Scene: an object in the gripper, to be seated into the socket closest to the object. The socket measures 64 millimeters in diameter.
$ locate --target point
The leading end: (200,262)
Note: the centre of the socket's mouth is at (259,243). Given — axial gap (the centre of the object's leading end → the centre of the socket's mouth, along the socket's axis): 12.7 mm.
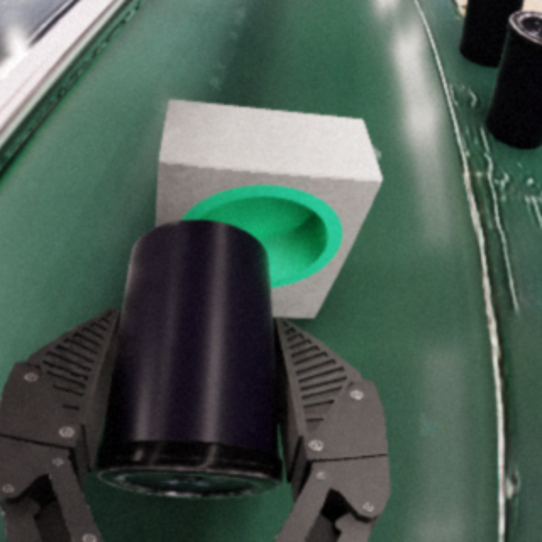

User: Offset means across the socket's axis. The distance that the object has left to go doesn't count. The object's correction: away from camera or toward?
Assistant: Away from the camera.

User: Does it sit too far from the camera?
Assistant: No.

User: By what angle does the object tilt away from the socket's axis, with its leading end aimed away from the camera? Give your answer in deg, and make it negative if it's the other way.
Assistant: -1

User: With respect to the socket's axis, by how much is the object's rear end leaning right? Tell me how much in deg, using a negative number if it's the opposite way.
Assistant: 0

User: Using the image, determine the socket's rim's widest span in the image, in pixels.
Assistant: 138

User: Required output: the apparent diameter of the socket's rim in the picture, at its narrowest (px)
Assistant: 85

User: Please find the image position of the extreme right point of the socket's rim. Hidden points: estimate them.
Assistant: (327,242)

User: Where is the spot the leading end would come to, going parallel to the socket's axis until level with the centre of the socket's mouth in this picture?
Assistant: (201,240)

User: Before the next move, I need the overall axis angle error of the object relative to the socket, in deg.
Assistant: 1
